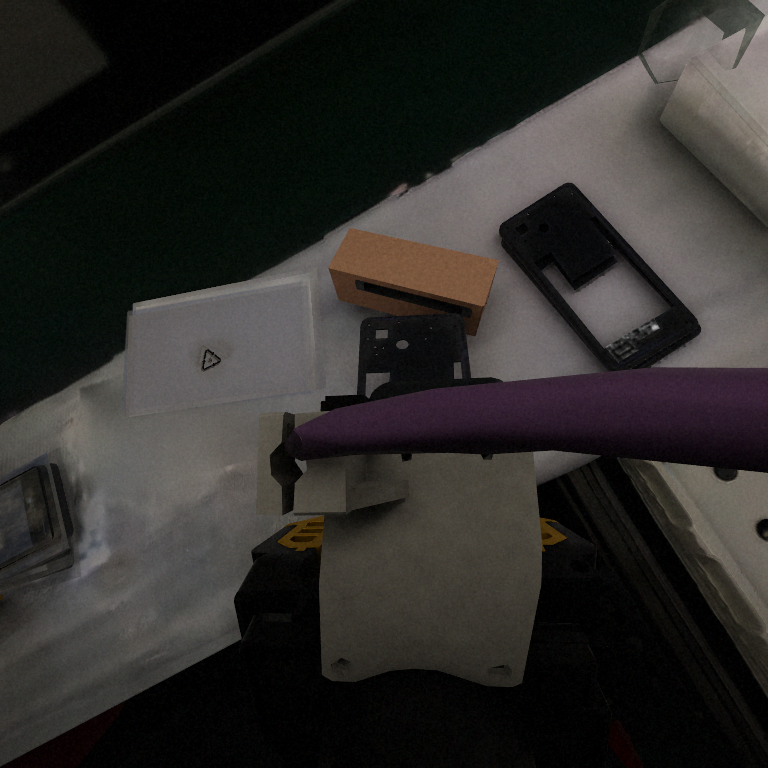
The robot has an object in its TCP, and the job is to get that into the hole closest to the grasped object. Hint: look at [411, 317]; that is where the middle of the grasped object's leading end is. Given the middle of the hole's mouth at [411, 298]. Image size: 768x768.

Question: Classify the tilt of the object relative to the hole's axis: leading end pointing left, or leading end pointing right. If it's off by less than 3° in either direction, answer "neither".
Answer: left
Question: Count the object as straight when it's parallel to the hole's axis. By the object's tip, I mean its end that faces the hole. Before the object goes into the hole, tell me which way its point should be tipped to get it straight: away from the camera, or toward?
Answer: Toward
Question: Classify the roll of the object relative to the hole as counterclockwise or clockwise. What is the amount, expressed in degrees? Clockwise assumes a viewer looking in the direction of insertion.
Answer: counterclockwise, 1°
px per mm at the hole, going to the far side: 0.8
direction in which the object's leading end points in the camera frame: [0.01, -0.89, 0.46]
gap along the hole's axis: 15.8 mm
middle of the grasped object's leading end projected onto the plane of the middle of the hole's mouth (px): [418, 300]
